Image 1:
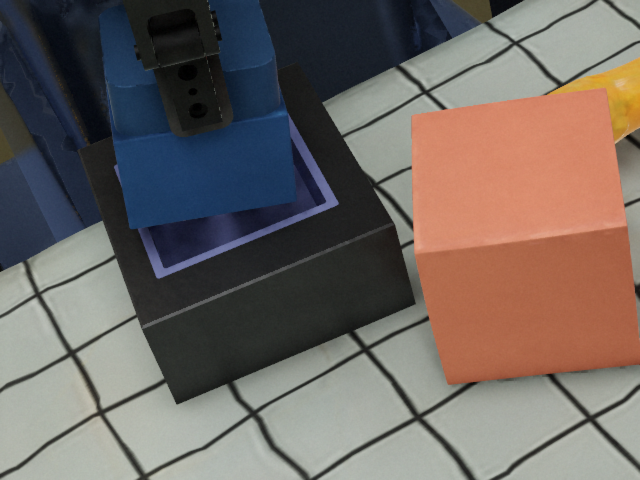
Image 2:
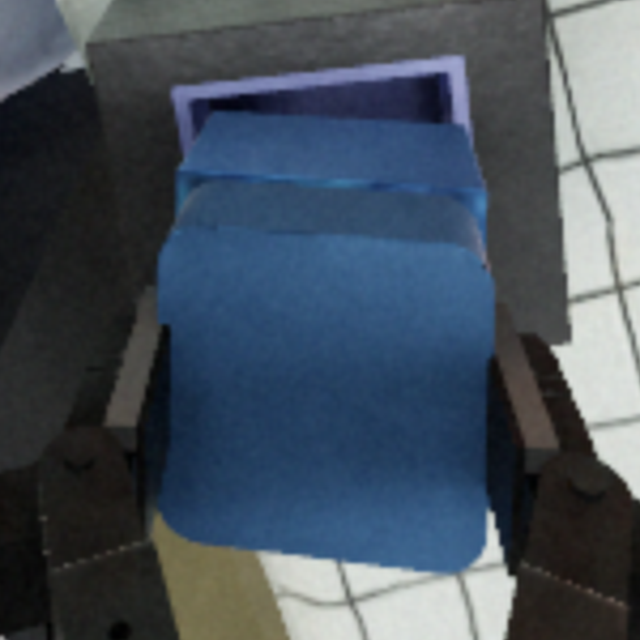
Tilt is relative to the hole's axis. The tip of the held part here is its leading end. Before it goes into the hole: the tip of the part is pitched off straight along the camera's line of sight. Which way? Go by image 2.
Away from the lens
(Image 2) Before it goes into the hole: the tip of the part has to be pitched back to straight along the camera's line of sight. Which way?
Toward the lens
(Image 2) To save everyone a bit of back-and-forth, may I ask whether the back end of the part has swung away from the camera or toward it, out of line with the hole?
Toward
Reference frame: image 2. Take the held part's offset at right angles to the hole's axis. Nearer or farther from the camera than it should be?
farther
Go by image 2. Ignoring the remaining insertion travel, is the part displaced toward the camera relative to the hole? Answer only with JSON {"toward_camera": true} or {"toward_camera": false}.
{"toward_camera": false}
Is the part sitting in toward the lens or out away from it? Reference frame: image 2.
out
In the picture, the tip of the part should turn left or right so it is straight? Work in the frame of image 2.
left
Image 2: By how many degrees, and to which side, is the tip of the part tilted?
4° to the right
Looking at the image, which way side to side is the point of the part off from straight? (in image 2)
Right
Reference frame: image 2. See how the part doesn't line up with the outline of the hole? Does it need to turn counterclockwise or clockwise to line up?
counterclockwise
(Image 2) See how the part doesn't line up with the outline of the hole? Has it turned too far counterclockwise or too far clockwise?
clockwise
